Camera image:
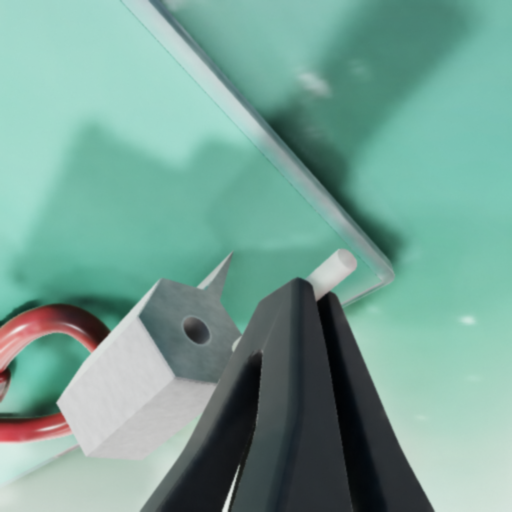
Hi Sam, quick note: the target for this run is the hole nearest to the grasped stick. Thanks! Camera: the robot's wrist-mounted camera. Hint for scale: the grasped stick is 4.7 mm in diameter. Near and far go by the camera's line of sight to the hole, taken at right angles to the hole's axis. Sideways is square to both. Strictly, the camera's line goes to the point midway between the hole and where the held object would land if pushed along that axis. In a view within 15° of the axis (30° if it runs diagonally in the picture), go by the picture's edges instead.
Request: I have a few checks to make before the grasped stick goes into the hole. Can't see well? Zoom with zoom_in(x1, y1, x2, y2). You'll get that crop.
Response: zoom_in(120, 320, 290, 490)
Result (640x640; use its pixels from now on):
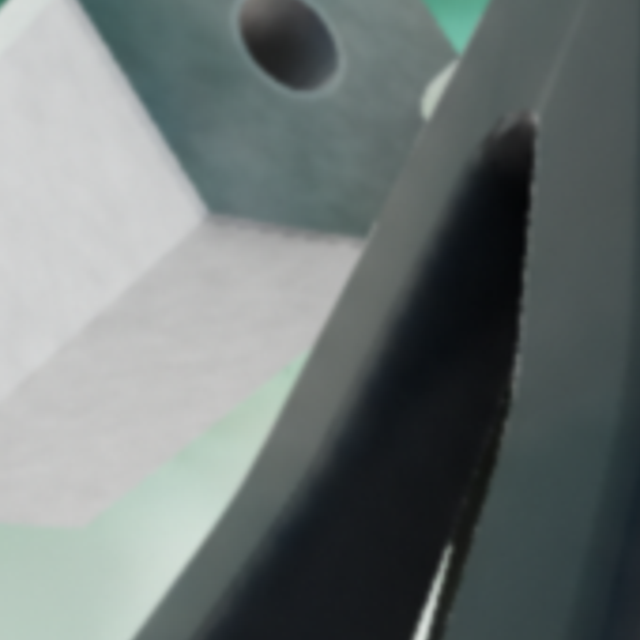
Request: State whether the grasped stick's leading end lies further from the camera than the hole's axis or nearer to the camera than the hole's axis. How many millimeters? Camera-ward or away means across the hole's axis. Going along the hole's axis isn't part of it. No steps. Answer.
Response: Nearer, 4.9 mm
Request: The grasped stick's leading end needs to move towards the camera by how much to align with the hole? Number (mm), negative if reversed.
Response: -4.9
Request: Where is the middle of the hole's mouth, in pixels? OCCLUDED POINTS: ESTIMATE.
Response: (288, 39)
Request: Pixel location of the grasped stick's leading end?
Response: (453, 116)
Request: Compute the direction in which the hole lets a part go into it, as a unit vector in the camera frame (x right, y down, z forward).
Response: [-0.61, 0.59, 0.52]
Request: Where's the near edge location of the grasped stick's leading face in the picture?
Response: (432, 137)
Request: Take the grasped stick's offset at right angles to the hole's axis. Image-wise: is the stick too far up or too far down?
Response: Too far down
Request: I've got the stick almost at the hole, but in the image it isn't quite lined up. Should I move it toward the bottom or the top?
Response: top
